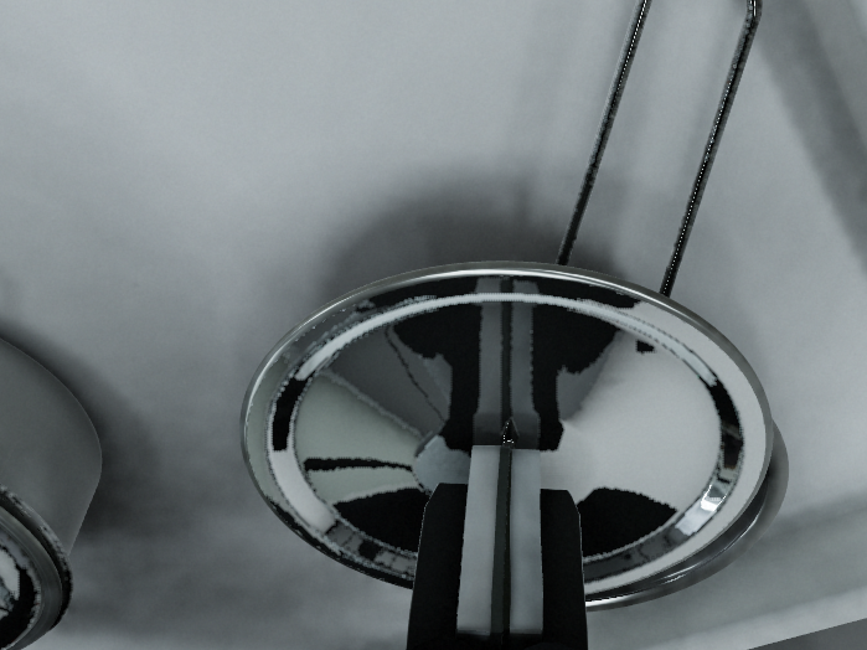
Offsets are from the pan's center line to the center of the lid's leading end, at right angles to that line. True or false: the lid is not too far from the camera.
True
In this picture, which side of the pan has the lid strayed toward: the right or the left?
It has strayed toward the left.
